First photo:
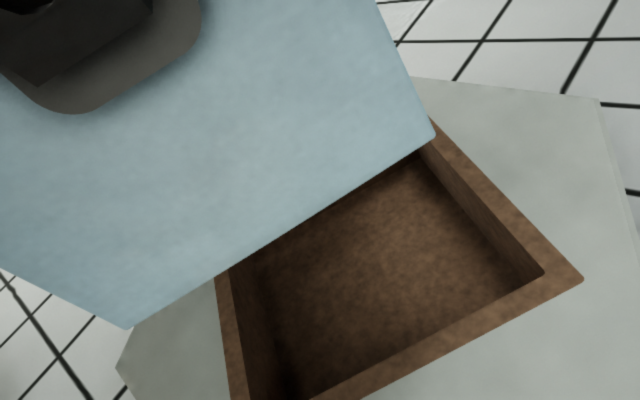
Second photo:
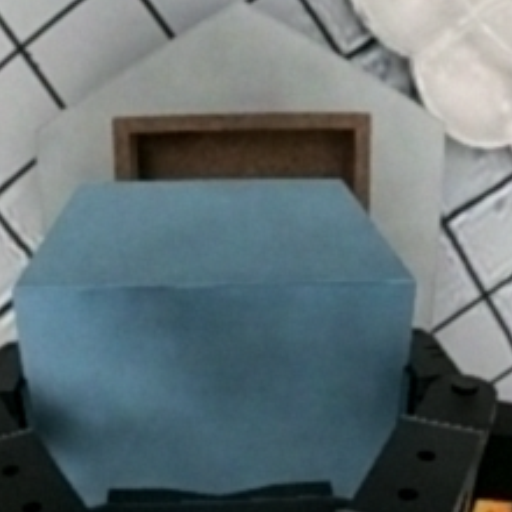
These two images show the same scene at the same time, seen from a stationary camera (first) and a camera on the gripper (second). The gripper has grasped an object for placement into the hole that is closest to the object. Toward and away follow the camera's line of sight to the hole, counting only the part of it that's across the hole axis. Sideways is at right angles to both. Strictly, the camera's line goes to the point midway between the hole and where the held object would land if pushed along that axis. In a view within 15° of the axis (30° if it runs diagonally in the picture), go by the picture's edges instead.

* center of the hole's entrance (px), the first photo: [343, 239]
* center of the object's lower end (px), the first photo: [246, 141]
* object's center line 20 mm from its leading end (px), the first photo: [192, 81]
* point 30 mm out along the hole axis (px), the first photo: [295, 169]
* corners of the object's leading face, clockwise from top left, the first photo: [137, 143], [325, 11], [439, 139], [128, 334]
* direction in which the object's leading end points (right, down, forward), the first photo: [0.47, 0.57, 0.67]
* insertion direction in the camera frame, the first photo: [0.41, 0.61, 0.67]
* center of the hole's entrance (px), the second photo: [244, 238]
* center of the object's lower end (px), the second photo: [212, 299]
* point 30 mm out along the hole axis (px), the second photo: [249, 266]
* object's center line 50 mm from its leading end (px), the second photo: [216, 394]
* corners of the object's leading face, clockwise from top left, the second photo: [78, 182], [342, 177], [328, 400], [99, 405]
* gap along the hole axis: 36.7 mm
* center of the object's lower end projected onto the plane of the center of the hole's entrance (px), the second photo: [211, 261]
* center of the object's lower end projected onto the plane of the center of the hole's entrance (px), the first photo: [309, 226]

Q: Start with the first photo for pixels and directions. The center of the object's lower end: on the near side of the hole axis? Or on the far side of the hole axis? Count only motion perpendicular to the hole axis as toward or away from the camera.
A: far side

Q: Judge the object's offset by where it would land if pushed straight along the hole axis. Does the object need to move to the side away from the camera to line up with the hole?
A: No

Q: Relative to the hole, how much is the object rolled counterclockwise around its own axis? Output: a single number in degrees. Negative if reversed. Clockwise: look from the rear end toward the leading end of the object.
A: -1

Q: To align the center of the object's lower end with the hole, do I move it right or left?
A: right

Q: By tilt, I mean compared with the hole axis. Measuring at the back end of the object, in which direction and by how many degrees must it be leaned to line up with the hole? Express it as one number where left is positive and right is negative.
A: -4°

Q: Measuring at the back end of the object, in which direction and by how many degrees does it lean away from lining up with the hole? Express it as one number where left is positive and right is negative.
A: +4°

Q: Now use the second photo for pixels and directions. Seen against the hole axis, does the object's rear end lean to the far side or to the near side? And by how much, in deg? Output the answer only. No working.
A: far side, 4 deg
